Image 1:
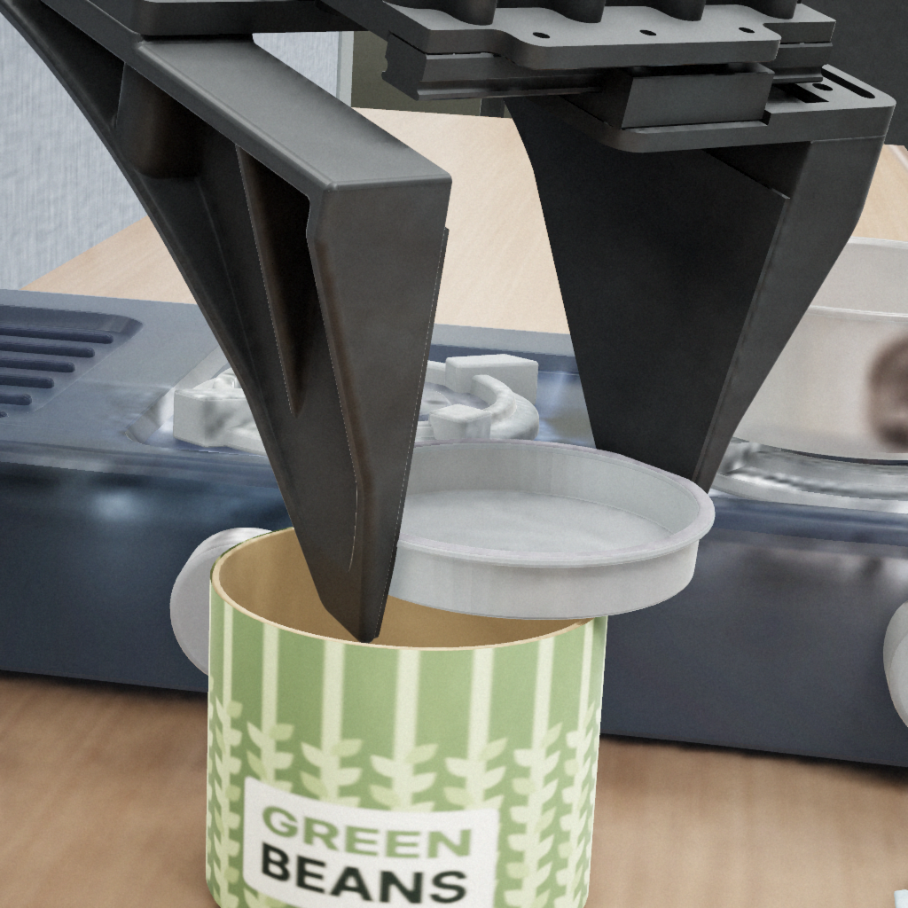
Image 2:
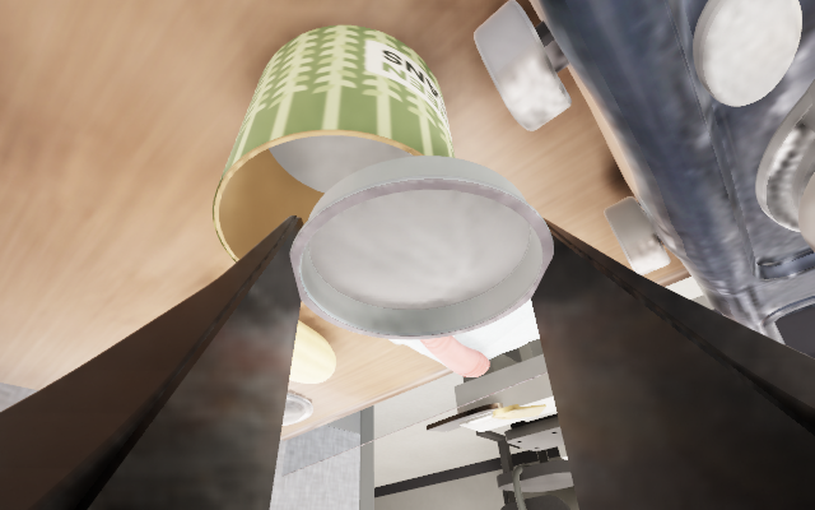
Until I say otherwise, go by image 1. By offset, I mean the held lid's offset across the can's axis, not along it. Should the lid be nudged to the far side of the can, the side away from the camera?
No

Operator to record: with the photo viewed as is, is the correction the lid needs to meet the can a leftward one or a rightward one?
Leftward

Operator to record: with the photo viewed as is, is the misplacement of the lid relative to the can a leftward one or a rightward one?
Rightward
